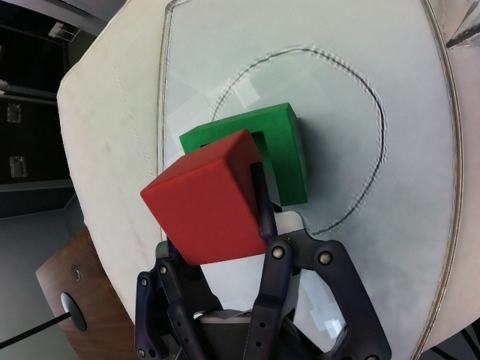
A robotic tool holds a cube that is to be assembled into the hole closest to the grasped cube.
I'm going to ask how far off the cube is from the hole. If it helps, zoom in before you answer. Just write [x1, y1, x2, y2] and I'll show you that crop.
[150, 70, 350, 270]
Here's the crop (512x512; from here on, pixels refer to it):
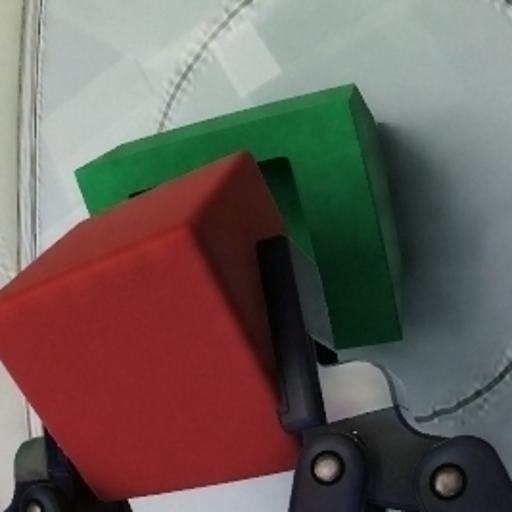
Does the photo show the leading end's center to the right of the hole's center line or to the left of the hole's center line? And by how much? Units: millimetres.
Right, 1.3 mm
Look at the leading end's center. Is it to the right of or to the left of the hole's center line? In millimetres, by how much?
Right, 1.3 mm
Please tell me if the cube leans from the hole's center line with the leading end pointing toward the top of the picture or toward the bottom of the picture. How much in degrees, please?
Up, 1 degree
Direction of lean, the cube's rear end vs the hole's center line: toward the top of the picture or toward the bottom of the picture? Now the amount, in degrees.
Down, 1 degree
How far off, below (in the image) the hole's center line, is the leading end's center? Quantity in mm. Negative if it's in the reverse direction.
-8.6
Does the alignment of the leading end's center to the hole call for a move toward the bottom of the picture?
Yes
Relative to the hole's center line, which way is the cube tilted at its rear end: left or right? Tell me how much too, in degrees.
Right, 1 degree
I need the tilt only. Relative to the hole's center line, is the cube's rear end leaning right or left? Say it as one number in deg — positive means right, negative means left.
1
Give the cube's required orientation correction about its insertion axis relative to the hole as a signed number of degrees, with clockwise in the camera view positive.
9°
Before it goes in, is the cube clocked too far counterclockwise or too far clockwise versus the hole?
counterclockwise
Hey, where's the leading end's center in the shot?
[203, 274]
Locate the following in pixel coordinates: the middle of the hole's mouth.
[228, 255]
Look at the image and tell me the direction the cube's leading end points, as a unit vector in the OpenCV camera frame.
[0.21, -0.44, 0.87]
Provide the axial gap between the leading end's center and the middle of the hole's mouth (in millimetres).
32.4 mm
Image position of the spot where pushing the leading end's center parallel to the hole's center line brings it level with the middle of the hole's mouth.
[232, 229]
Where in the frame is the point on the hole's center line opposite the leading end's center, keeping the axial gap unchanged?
[199, 304]
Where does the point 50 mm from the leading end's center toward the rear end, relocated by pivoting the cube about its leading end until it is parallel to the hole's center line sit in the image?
[128, 390]
